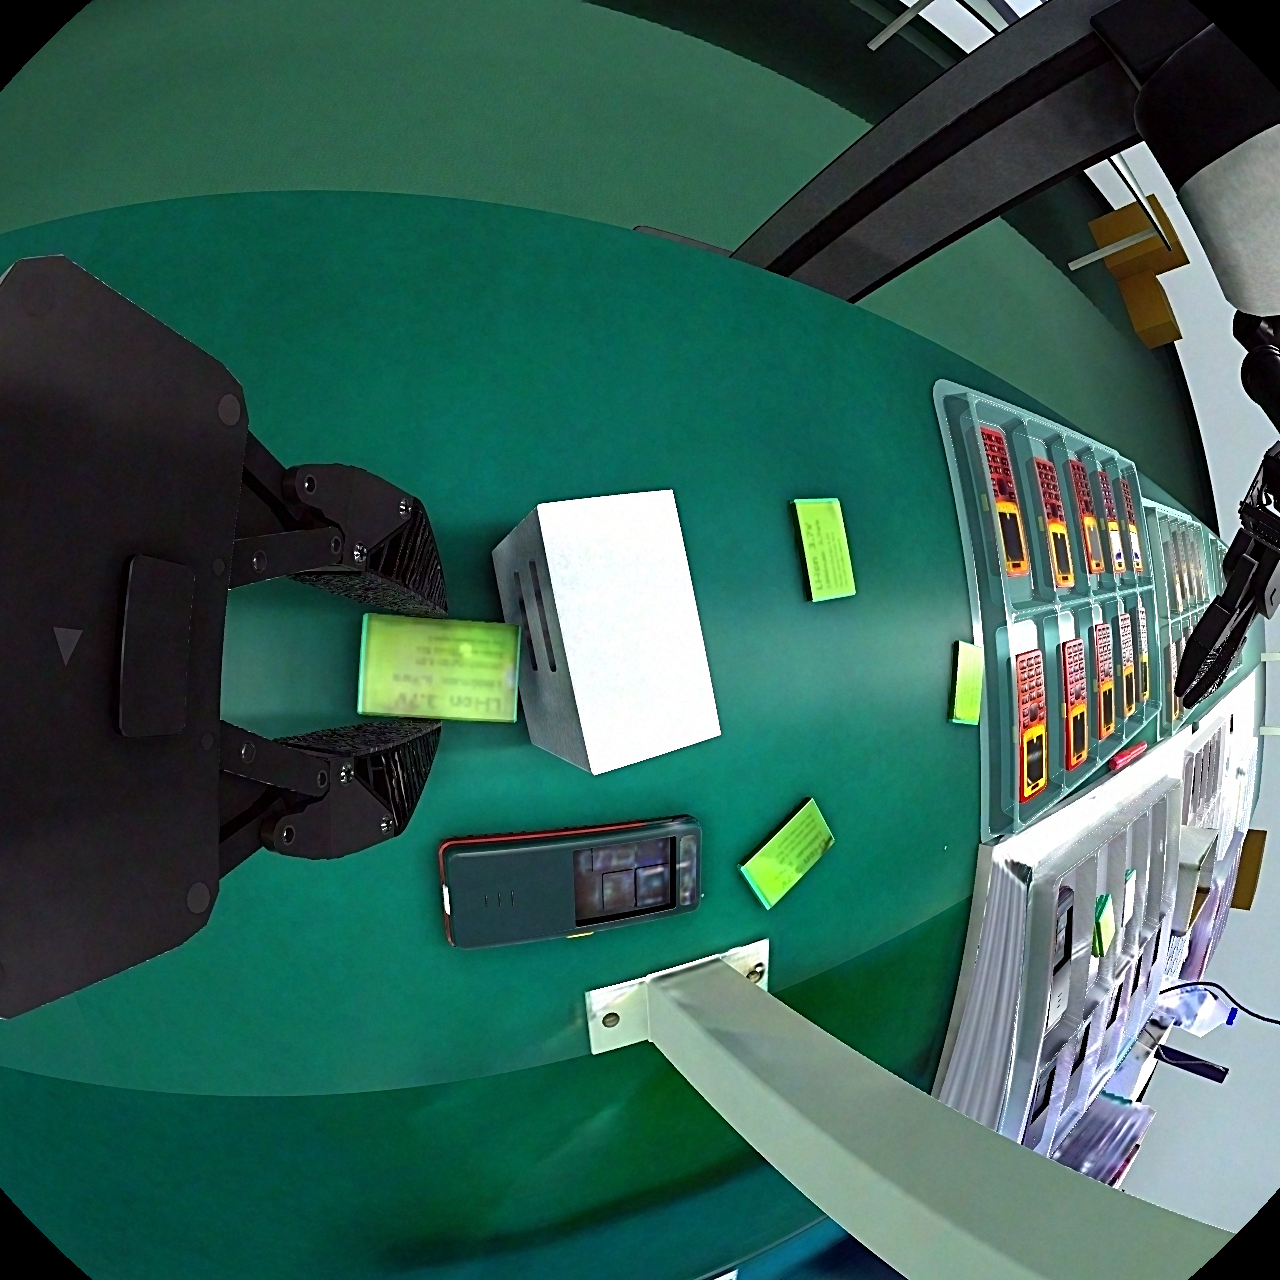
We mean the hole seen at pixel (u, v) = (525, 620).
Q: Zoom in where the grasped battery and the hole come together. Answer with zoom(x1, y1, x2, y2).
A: zoom(270, 480, 600, 810)
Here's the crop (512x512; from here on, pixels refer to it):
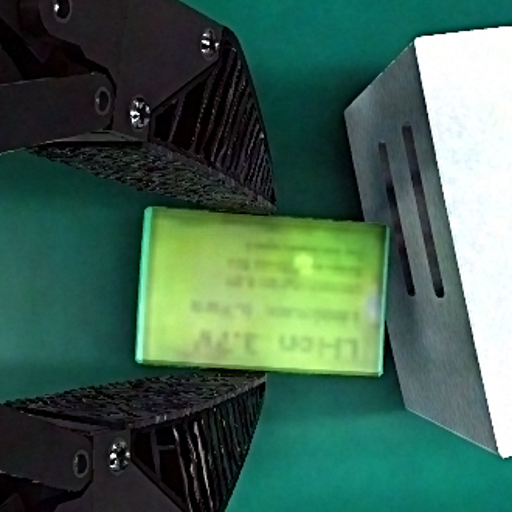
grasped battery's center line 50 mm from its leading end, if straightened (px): [170, 349]
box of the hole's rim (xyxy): [377, 137, 416, 296]

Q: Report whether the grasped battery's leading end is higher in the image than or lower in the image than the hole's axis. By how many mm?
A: lower, 18.0 mm

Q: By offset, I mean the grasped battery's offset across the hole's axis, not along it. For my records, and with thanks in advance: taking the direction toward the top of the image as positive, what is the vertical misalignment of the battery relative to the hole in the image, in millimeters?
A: -18.0 mm

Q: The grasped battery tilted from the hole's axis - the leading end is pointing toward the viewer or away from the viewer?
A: toward
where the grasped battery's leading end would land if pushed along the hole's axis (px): [413, 294]
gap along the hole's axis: 6.8 mm
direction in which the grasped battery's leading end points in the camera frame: [0.94, 0.07, 0.33]
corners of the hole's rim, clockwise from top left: [377, 142], [384, 137], [416, 296], [408, 296]

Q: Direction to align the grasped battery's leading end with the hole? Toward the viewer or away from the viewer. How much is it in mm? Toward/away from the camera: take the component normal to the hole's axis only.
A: away, 0.8 mm
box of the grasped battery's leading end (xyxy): [379, 223, 391, 378]

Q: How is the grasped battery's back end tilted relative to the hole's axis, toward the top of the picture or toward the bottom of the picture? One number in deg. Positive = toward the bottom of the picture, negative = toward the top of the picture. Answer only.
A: -15.8

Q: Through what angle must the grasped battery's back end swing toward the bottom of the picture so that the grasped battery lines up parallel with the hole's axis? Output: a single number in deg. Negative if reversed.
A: 15.8
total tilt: 16.6 degrees
